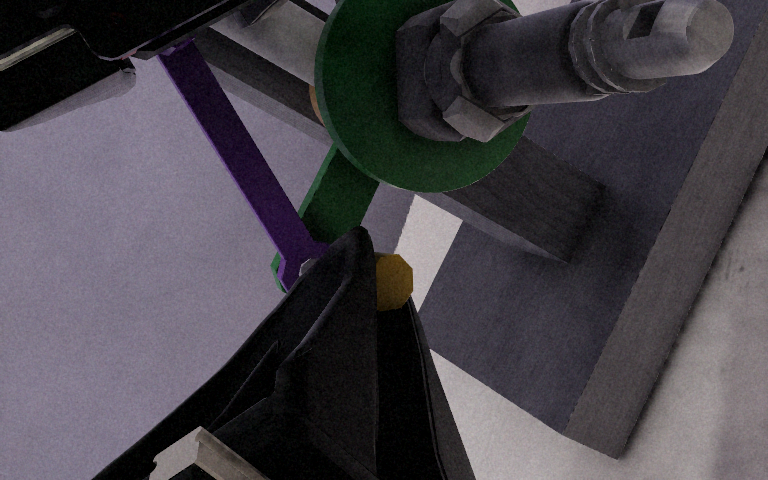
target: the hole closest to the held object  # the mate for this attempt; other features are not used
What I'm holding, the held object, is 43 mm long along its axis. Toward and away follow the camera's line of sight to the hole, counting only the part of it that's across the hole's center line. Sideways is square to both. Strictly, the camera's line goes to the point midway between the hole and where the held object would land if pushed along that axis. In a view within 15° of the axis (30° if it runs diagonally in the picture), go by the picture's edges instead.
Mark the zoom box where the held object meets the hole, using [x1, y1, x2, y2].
[260, 220, 360, 320]
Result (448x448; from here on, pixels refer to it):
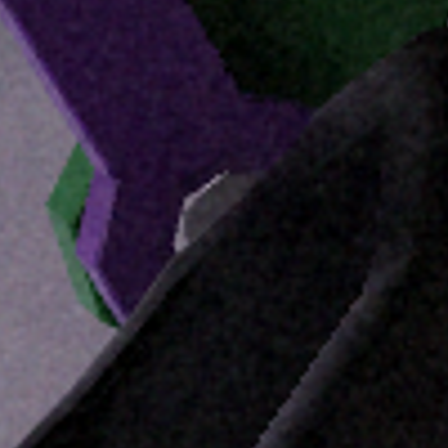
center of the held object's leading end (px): [199, 221]
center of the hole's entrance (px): [240, 237]
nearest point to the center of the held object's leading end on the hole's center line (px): [257, 247]
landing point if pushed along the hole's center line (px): [183, 212]
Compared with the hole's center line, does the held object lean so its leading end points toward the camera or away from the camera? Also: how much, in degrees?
Unclear from this view: somewhere between 26° toward and 5° away. I'd look again from closer, or from another side.
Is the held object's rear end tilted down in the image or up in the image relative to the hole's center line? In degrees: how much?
Unclear from this view: somewhere between 23° up and 9° down. I'd look again from closer, or from another side.
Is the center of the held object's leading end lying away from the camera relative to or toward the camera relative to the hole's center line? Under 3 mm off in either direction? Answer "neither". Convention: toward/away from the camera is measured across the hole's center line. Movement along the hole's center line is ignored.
toward
